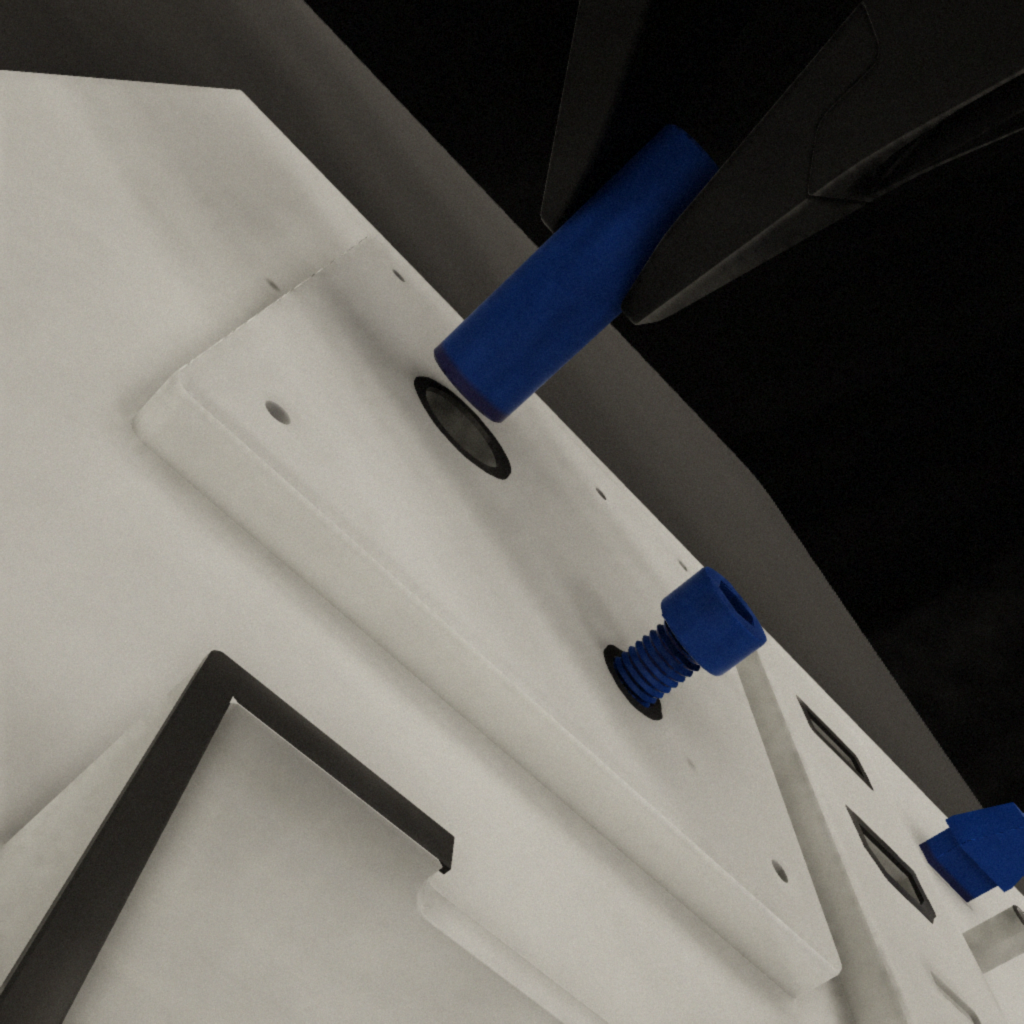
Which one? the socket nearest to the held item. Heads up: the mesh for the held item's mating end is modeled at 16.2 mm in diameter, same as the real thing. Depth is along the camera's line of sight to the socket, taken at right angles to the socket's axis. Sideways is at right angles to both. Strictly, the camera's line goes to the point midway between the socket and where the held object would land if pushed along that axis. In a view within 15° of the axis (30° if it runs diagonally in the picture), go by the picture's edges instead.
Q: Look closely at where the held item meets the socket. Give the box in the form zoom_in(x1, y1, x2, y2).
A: zoom_in(260, 120, 800, 660)
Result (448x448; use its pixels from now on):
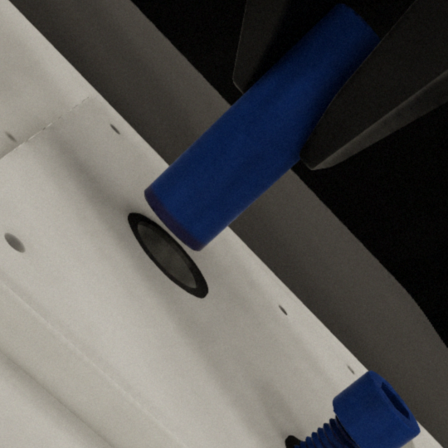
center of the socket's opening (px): (169, 254)
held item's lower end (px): (171, 222)
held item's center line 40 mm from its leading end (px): (326, 76)
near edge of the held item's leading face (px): (165, 226)
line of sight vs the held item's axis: 80.6°
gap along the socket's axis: 4.2 mm
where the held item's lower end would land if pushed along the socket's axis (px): (156, 236)
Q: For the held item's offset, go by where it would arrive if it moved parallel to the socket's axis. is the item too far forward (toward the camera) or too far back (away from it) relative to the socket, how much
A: too far back, 2.3 mm
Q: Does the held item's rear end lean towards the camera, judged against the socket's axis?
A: no
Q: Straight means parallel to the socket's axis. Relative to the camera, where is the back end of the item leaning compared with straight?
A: Away from the camera
